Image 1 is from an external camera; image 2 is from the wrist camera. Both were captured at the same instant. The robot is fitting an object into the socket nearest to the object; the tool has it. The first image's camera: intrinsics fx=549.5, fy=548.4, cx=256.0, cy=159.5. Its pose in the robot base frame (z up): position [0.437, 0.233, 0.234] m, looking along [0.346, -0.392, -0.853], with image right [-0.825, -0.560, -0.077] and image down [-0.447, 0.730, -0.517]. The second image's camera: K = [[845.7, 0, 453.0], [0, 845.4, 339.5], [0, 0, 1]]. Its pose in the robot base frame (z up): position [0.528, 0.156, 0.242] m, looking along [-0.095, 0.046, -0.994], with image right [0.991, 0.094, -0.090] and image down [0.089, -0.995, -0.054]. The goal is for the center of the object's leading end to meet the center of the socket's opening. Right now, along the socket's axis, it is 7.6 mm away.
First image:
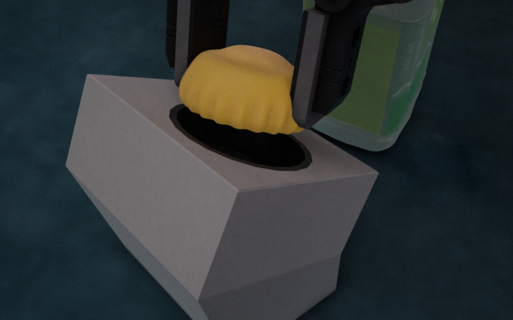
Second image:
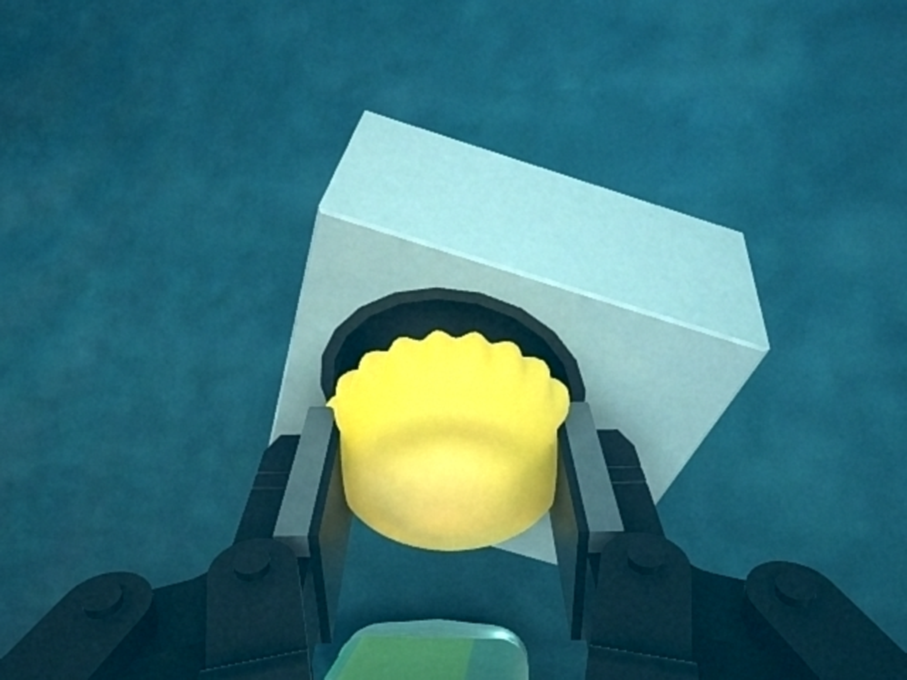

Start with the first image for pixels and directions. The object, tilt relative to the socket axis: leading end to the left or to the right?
Right
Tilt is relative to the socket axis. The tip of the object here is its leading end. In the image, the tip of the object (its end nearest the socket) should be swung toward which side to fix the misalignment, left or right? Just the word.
left
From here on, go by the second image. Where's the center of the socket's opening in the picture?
(450, 395)
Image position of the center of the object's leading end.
(450, 415)
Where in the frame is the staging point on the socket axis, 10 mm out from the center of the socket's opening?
(443, 431)
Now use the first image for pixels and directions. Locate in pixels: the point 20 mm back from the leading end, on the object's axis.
(256, 57)
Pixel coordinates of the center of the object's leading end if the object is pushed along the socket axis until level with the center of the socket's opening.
(237, 133)
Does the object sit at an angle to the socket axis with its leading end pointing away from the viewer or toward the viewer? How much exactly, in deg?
Toward, 3°
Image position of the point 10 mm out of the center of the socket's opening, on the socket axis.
(251, 108)
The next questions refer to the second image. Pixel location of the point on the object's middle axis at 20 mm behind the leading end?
(449, 498)
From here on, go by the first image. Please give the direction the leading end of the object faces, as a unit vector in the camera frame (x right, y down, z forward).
[-0.21, 0.93, 0.31]
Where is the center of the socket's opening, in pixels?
(242, 134)
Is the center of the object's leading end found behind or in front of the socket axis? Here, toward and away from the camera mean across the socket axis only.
In front
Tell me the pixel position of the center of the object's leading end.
(244, 114)
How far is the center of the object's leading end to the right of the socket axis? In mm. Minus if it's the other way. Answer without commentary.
-1.6
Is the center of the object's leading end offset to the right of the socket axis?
No
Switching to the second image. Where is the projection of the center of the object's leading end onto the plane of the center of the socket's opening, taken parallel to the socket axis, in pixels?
(455, 388)
